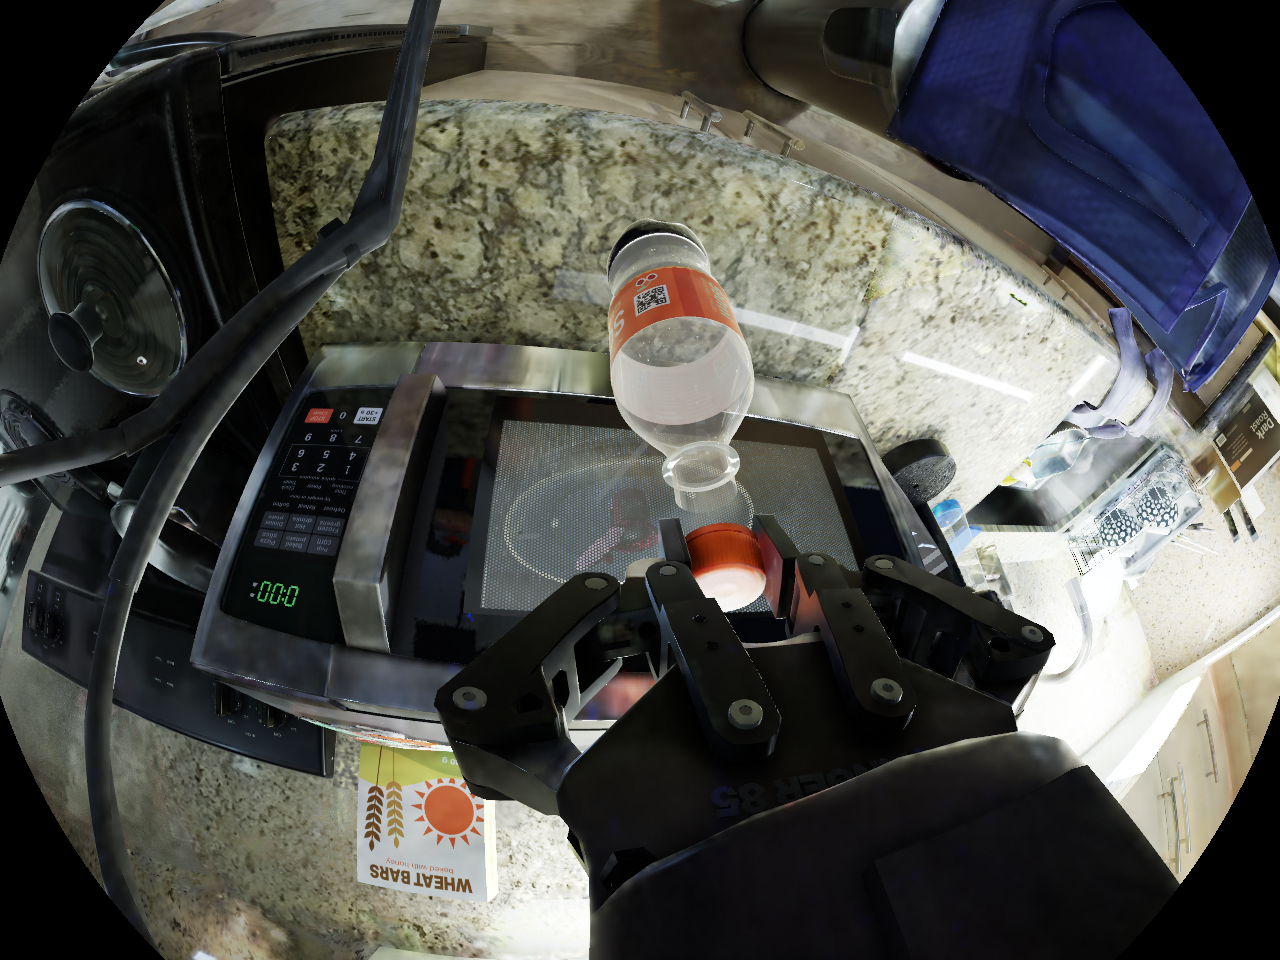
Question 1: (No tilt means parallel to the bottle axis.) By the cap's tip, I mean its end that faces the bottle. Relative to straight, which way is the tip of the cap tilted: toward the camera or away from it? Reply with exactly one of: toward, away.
away

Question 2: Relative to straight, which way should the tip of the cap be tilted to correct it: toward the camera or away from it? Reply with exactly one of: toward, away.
toward

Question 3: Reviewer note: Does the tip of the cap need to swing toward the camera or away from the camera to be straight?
The tip needs to swing 12° toward the camera.

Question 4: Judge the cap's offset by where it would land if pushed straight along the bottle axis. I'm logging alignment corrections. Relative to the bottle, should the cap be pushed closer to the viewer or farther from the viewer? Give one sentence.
It should be pushed farther from the viewer.

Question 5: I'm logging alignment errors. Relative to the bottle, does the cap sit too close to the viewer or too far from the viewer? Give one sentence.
It sits too close to the viewer.

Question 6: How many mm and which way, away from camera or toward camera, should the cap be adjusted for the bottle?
9 mm away from the camera.
